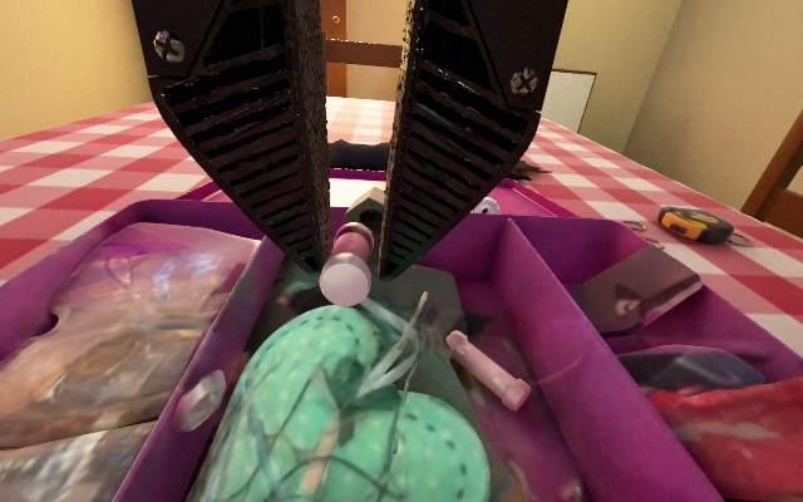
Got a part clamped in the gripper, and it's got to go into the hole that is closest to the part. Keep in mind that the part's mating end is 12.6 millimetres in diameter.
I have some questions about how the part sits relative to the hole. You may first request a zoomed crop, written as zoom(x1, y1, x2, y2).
zoom(280, 160, 420, 300)
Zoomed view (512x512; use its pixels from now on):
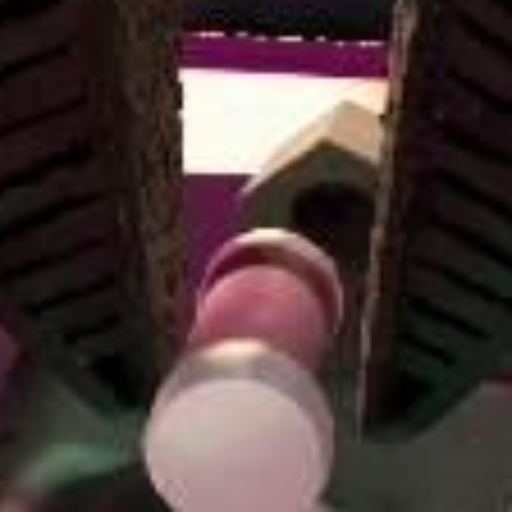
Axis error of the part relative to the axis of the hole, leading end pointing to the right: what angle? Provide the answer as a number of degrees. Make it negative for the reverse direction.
-0.1
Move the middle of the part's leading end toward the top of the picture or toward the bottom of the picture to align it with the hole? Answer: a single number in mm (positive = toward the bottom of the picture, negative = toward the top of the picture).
2.3
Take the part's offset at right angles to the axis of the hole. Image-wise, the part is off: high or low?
High
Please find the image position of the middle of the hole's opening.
(334, 242)
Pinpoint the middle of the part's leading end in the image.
(273, 293)
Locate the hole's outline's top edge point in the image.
(332, 181)
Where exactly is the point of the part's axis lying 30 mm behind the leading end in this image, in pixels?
(224, 413)
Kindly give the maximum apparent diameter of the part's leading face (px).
139 px
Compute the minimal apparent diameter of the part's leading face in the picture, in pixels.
131 px
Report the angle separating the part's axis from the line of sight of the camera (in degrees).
17.3 deg
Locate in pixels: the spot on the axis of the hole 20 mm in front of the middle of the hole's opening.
(319, 285)
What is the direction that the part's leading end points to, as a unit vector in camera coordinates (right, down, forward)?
[-0.01, -0.30, 0.95]
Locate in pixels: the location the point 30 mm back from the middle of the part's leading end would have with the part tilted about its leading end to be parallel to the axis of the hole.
(222, 405)
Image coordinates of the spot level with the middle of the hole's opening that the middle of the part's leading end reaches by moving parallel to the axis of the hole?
(306, 222)
